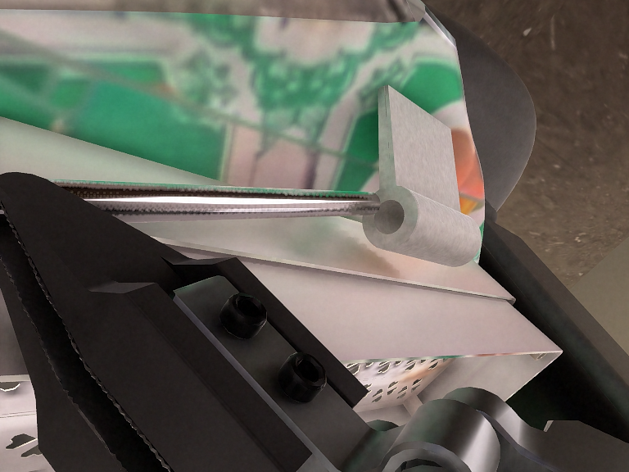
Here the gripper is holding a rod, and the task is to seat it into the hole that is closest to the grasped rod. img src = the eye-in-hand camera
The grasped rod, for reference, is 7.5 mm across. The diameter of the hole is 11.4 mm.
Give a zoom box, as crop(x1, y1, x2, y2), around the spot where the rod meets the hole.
crop(320, 160, 430, 270)
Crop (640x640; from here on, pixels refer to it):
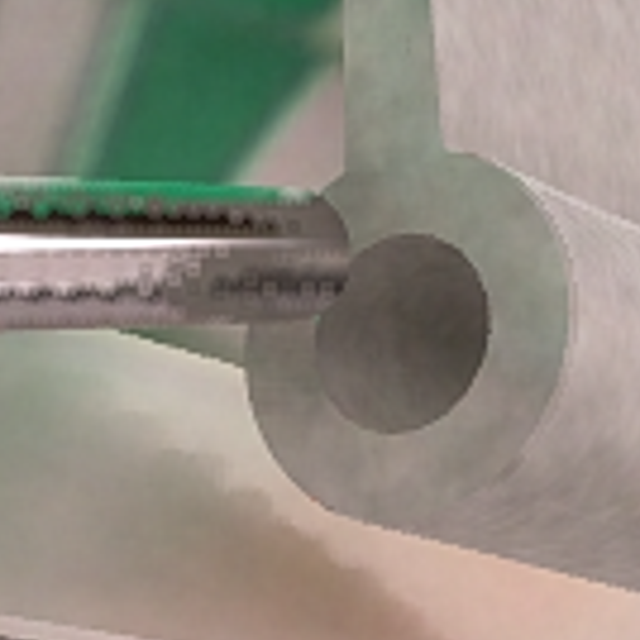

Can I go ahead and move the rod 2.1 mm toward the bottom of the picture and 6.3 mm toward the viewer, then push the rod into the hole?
Not yet. Tilt the rod's rear end 10 degrees toward the top of the picture and 9 degrees away from the viewer, pivoting on its leading end. Then make that move, and guide it straight in.
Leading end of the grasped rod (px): (291, 255)
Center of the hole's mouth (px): (400, 333)
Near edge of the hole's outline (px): (483, 363)
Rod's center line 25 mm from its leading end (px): (43, 254)
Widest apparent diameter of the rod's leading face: 133 px
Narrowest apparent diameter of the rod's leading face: 116 px
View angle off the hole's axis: 34 degrees
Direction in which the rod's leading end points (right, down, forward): [0.58, -0.05, 0.81]
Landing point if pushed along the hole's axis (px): (326, 268)
